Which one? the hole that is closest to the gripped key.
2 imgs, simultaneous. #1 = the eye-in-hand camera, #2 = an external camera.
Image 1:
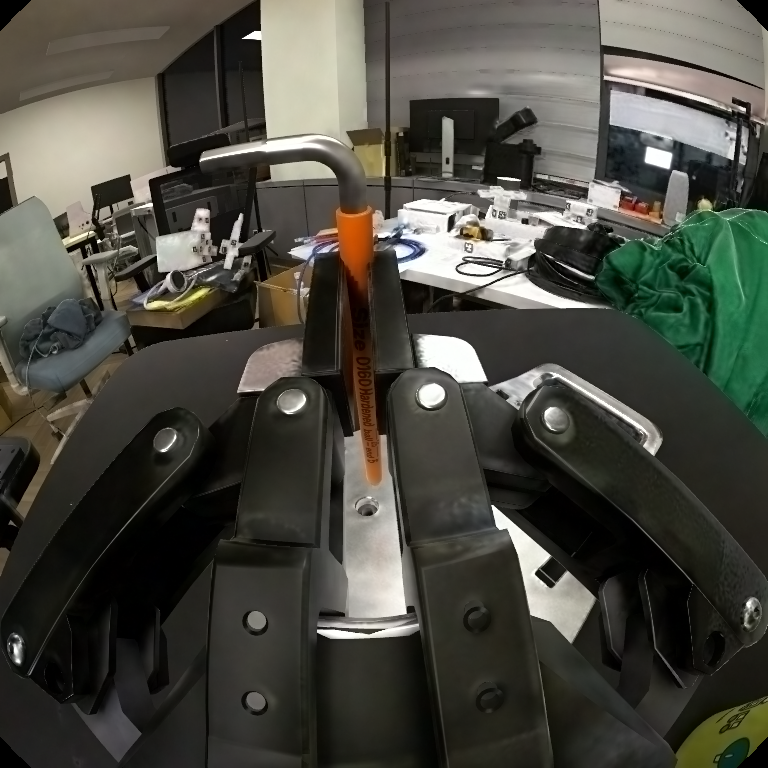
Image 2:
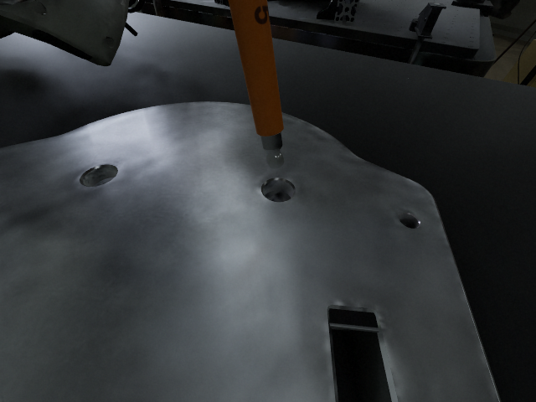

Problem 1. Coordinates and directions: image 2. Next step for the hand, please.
Swing the gripped key's rear end 12° right and 8° to the near side, pivoting on its bottom. Shift the gripped key 6 mm to the far side. Then guide it straight in.
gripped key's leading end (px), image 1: x=375, y=485
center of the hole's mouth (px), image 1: x=366, y=506
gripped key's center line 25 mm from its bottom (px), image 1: x=373, y=464
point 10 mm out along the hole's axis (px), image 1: x=365, y=495
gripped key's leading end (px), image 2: x=276, y=165
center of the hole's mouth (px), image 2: x=278, y=189
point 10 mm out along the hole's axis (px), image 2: x=280, y=169
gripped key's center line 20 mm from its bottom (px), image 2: x=264, y=97
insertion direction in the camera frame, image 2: [-0.03, 0.67, 0.74]
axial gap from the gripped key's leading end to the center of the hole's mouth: 16 mm
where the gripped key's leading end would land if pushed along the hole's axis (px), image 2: x=273, y=199
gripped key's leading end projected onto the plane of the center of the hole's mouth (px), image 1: x=376, y=503
